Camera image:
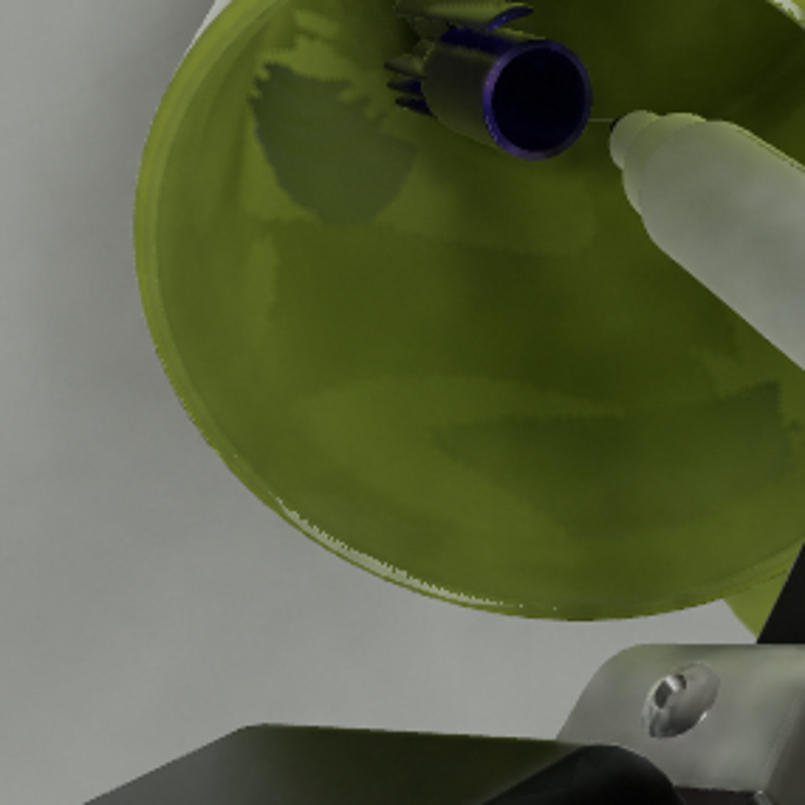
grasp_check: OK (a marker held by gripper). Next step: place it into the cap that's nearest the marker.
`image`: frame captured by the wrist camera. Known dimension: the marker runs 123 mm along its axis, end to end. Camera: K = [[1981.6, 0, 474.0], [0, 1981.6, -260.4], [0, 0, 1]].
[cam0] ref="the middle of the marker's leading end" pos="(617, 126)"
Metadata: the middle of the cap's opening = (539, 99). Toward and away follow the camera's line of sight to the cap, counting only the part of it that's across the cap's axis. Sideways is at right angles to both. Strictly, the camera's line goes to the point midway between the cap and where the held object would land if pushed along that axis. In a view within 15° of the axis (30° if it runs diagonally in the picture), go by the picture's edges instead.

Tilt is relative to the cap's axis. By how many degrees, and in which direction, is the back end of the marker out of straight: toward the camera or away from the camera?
5°, toward the camera
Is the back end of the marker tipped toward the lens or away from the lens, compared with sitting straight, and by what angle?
Toward the lens, 5°
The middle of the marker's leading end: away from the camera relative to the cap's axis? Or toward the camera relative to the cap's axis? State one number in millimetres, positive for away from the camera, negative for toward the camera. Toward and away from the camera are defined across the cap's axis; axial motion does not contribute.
0
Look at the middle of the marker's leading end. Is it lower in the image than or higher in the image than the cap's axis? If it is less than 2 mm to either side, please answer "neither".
neither
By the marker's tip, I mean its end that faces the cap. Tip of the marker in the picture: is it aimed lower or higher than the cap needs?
higher
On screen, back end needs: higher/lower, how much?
Higher, 7°
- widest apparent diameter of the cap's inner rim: 104 px
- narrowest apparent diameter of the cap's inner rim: 92 px
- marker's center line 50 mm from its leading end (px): (793, 255)
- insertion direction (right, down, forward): [-0.38, 0.03, 0.93]
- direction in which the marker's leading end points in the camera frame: [-0.26, -0.05, 0.96]
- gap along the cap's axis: 23 mm
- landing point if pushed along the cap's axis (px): (537, 99)
